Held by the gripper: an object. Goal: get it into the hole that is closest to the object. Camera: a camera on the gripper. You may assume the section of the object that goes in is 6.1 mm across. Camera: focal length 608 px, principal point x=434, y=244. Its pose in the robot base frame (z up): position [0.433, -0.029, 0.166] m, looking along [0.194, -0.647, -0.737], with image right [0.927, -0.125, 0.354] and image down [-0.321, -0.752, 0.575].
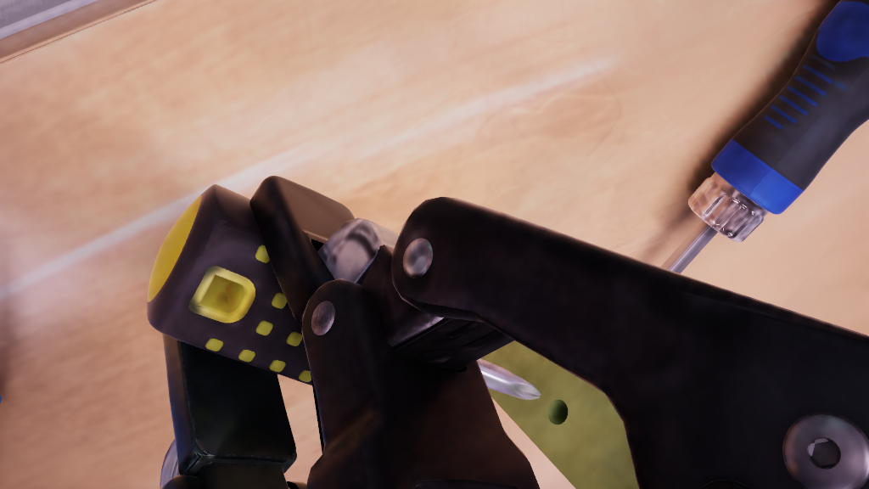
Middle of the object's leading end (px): x=538, y=395
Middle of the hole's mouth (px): x=557, y=412
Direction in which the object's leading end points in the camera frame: [0.79, 0.40, 0.45]
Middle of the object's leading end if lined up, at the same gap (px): x=535, y=406
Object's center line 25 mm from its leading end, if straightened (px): x=474, y=377
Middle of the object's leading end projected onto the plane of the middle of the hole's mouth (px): x=560, y=401

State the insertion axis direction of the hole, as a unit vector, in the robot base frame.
[0.69, -0.72, 0.00]

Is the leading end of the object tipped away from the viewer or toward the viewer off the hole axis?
Toward

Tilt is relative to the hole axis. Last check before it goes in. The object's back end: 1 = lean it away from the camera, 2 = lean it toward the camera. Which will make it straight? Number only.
2

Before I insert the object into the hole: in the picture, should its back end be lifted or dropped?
Dropped

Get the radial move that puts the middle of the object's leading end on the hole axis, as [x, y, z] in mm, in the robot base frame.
[-1.9, -1.8, 1.6]

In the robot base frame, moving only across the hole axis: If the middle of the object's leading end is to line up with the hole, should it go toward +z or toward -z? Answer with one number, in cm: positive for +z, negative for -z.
0.2

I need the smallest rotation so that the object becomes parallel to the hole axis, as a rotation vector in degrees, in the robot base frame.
[7, 7, -1]

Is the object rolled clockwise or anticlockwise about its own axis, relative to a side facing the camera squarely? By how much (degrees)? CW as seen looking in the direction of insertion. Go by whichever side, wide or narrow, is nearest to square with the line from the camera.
7° clockwise

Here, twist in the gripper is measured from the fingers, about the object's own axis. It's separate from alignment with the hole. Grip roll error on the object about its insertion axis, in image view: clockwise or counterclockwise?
counterclockwise

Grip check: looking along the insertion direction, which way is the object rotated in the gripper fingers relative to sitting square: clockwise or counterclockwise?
Counterclockwise
